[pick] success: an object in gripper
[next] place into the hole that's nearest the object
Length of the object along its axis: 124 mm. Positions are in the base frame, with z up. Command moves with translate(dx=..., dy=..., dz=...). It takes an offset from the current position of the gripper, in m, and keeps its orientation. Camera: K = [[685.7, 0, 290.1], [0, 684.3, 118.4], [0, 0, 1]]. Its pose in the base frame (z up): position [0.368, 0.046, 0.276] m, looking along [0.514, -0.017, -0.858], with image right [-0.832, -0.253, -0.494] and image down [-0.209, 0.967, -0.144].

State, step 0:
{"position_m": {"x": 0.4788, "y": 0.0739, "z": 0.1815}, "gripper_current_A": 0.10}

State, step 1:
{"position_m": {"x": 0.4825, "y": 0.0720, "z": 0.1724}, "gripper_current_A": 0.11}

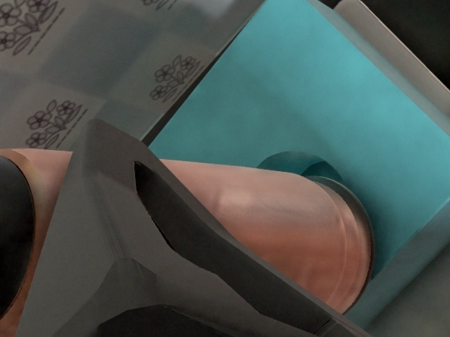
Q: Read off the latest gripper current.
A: 0.11 A
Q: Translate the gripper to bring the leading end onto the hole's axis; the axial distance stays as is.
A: translate(dx=0.0134, dy=-0.0051, dz=0.0000)
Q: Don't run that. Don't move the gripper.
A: translate(dx=0.0000, dy=0.0000, dz=0.0000)
